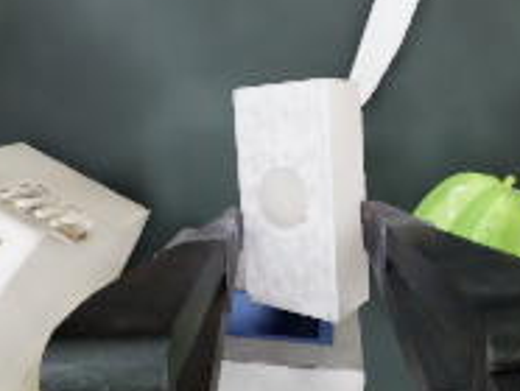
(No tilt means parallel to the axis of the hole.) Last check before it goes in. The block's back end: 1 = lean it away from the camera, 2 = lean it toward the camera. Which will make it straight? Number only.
2

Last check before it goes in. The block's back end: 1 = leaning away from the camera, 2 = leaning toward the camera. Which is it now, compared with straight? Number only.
1

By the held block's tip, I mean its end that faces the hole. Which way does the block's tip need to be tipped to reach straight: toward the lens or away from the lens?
Away from the lens, by 5°.

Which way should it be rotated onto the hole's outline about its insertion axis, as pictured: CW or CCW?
CCW

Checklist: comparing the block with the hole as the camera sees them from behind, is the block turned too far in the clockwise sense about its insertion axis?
Yes

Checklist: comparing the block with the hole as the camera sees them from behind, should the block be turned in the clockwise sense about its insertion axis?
No

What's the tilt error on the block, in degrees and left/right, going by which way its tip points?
6° right

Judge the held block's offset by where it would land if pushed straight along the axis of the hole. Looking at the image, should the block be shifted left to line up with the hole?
Yes

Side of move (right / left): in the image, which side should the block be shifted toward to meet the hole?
Left
